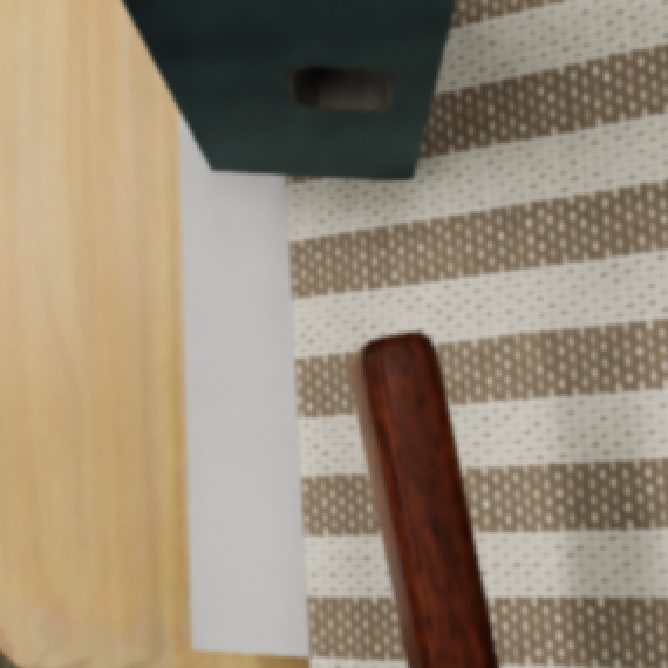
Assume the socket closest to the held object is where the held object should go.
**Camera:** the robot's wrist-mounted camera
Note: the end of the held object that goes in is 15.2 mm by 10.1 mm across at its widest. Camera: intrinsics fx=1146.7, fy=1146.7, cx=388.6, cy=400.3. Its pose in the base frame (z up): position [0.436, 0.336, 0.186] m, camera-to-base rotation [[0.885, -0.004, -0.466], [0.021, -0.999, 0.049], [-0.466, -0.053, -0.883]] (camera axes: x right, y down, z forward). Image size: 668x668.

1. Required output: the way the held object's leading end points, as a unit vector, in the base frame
[-0.18, 0.98, 0.10]

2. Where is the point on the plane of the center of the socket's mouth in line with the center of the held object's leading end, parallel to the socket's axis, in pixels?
[400, 77]

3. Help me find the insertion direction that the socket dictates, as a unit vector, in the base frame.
[0.03, 1.00, 0.00]

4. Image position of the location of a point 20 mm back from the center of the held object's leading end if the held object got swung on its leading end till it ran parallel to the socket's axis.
[379, 488]

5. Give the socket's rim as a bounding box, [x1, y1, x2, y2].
[291, 68, 388, 110]

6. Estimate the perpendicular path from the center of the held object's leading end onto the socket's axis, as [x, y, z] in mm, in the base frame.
[-10.6, 0.4, -2.4]

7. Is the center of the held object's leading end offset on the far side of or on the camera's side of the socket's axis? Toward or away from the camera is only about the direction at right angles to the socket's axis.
camera's side

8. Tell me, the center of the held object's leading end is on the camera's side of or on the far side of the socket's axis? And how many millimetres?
7.3 mm to the camera's side

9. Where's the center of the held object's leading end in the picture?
[387, 335]

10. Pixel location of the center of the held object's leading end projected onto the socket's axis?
[327, 337]

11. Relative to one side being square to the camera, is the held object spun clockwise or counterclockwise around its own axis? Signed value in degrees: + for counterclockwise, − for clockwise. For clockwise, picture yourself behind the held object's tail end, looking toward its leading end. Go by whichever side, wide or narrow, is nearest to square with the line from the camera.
-12

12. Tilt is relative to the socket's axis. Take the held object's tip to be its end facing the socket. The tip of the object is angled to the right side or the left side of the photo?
It is angled to the left side.

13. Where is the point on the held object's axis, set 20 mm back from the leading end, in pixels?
[416, 486]

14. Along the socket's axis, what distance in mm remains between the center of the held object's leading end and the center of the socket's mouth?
34.1 mm

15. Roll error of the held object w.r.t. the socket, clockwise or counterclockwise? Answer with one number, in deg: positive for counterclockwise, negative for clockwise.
-9

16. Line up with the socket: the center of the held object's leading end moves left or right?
left

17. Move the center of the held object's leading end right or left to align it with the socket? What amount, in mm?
8.0 mm left

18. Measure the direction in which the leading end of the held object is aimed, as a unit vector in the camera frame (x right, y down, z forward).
[-0.19, -0.98, 0.05]

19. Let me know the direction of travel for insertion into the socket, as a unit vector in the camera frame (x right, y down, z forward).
[0.05, -1.00, 0.03]

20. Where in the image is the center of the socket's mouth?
[340, 90]
